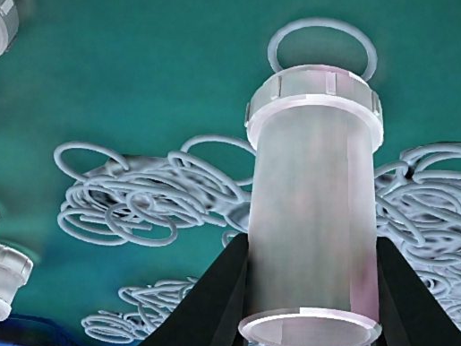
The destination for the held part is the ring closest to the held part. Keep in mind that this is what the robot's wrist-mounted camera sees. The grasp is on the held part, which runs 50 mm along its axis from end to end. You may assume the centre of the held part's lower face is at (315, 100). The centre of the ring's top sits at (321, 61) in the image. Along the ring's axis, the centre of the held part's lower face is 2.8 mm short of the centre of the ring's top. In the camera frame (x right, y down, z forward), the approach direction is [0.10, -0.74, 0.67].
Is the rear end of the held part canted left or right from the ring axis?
Right
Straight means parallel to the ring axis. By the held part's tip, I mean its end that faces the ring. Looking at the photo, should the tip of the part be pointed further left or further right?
It should be pointed further right.
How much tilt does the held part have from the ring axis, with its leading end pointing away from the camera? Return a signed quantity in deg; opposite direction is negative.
-1
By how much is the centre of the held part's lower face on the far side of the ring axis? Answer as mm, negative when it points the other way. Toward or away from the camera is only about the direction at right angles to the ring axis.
10.3
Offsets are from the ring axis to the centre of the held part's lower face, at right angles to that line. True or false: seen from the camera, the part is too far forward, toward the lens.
False
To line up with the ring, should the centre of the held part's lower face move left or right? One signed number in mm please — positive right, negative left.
0.1
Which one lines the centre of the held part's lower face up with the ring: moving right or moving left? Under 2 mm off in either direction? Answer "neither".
neither
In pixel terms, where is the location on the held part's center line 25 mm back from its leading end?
(313, 199)
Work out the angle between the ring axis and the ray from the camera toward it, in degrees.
47
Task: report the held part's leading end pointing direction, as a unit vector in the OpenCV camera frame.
[0.02, -0.76, 0.65]
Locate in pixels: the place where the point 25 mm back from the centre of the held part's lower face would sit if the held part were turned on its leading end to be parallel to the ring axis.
(303, 197)
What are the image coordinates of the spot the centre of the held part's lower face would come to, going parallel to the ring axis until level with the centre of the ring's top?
(317, 90)
